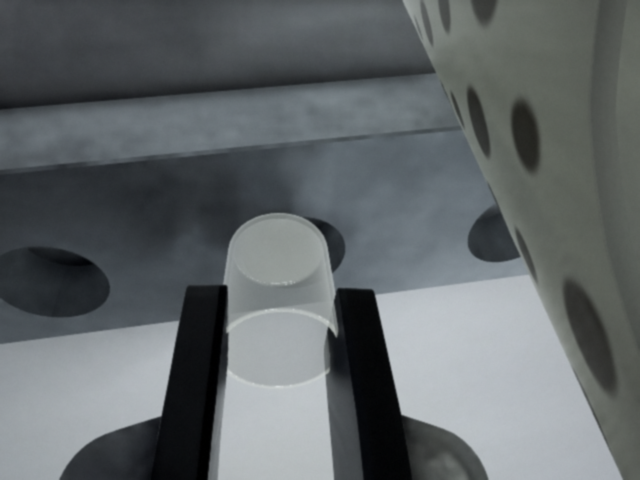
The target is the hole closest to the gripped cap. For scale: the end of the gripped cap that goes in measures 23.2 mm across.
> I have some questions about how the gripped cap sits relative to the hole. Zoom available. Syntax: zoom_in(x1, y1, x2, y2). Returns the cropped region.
zoom_in(130, 80, 450, 400)
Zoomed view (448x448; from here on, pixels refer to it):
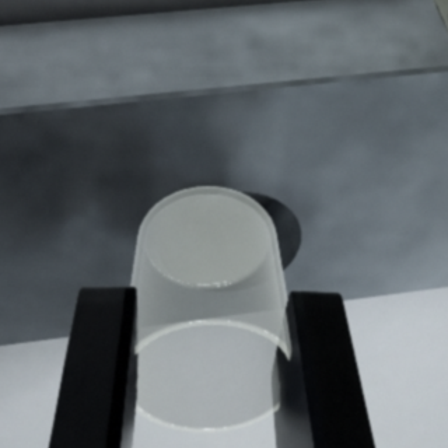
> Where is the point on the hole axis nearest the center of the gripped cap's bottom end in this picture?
(232, 253)
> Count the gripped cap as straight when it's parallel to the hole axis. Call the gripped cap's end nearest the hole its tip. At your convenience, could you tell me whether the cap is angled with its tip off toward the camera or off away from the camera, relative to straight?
Away
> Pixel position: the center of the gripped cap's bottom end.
(207, 239)
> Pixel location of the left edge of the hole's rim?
(159, 256)
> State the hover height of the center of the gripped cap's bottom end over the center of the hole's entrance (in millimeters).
2.0
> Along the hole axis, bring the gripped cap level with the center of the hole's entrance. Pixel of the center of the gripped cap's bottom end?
(206, 230)
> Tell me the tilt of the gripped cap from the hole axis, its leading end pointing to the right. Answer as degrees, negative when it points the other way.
4
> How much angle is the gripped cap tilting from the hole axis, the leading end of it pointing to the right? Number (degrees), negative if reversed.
4
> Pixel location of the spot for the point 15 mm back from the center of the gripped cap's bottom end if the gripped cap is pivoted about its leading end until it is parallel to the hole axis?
(216, 310)
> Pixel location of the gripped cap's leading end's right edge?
(276, 232)
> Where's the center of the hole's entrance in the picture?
(231, 245)
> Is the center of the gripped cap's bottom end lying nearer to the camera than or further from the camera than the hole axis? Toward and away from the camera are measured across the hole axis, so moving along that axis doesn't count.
Nearer
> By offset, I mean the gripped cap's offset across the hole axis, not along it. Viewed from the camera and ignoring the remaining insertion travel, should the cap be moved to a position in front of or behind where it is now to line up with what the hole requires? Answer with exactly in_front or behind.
behind
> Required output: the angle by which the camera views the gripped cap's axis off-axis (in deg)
40
